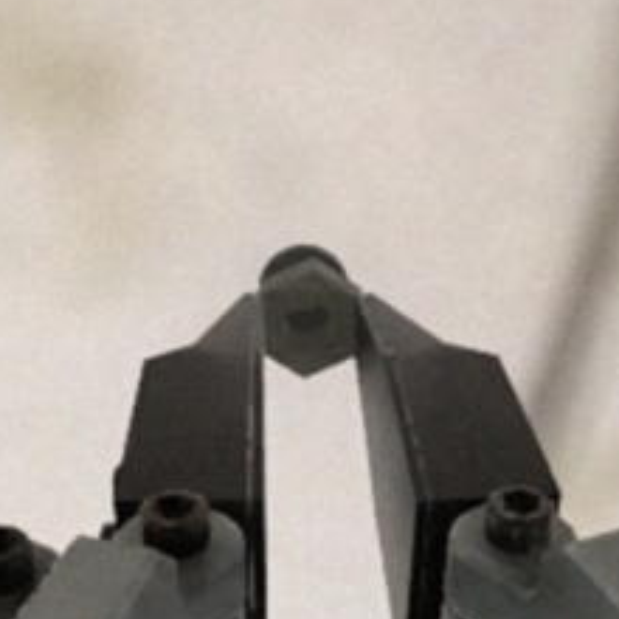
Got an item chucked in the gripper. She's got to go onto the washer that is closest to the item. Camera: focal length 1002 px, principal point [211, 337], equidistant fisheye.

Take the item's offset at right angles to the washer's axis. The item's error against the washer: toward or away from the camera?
Away
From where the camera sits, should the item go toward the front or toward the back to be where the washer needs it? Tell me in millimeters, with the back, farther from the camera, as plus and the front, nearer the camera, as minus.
-2 mm
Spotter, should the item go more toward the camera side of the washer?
Yes
